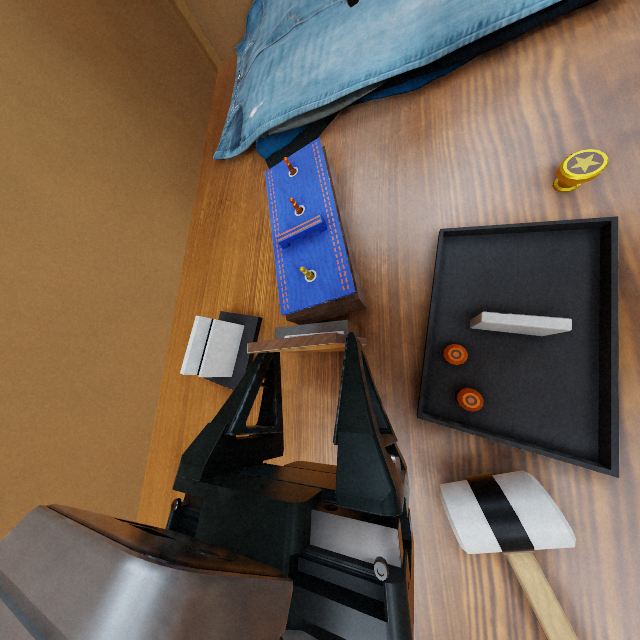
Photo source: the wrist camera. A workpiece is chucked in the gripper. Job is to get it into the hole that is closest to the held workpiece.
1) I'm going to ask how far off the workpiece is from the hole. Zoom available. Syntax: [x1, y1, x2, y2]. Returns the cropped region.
[250, 240, 450, 440]
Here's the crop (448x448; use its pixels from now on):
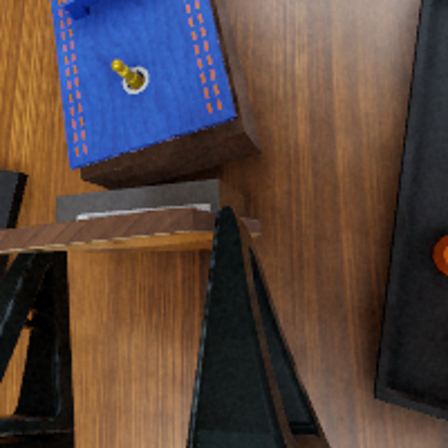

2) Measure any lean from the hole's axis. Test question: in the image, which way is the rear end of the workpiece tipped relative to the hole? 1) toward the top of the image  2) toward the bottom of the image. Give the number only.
2

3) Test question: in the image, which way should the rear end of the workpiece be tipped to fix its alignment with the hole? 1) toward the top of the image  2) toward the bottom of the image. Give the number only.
1

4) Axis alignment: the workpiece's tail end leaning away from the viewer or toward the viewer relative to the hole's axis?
Toward

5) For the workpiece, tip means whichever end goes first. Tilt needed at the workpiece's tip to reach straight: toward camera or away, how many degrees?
Toward, 2°

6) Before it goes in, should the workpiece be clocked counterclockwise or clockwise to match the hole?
clockwise

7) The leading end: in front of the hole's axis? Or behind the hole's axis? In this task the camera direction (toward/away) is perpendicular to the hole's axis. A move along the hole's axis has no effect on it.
In front

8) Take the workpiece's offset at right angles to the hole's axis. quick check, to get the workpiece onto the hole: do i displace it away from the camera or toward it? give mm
away from the camera, 32.4 mm
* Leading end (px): (198, 234)
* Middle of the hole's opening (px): (139, 219)
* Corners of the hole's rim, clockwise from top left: (87, 215), (196, 206), (197, 222), (87, 230)
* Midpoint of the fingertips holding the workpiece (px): (130, 228)
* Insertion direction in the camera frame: [0.40, 0.19, 0.90]
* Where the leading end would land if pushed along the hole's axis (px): (199, 235)
